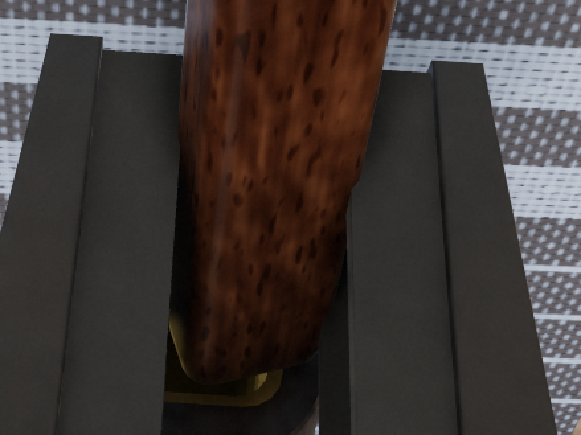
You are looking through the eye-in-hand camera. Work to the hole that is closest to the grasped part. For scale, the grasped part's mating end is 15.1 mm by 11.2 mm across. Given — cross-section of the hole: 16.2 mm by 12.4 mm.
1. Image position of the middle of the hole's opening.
[189, 339]
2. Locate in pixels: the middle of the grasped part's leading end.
[242, 345]
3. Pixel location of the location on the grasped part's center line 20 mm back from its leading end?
[260, 218]
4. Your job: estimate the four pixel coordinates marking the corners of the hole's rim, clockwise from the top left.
[117, 285], [268, 295], [268, 398], [103, 387]
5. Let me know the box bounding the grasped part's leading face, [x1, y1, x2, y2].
[172, 301, 312, 392]
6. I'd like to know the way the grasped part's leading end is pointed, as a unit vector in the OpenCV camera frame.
[-0.07, 0.75, 0.65]
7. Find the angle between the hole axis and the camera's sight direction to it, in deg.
34
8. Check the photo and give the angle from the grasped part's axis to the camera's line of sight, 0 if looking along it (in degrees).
34
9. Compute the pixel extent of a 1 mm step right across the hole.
9.7
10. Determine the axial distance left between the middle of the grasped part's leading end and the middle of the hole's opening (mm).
0.0
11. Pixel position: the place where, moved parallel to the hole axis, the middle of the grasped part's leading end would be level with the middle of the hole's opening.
[242, 345]
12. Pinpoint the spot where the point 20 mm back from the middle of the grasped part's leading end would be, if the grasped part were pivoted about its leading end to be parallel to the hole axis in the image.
[260, 217]
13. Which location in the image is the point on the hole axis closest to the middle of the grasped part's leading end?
[189, 339]
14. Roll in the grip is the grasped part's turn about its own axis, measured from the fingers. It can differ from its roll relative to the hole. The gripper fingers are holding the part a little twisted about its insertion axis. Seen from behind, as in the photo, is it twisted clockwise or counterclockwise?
Counterclockwise
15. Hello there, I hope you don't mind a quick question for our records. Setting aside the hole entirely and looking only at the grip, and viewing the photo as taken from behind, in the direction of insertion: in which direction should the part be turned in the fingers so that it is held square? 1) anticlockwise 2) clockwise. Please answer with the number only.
2
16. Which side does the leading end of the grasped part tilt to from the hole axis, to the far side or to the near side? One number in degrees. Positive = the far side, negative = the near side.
0
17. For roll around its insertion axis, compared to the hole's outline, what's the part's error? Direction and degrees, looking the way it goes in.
Counterclockwise 19°
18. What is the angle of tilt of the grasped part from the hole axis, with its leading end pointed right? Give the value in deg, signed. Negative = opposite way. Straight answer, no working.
0
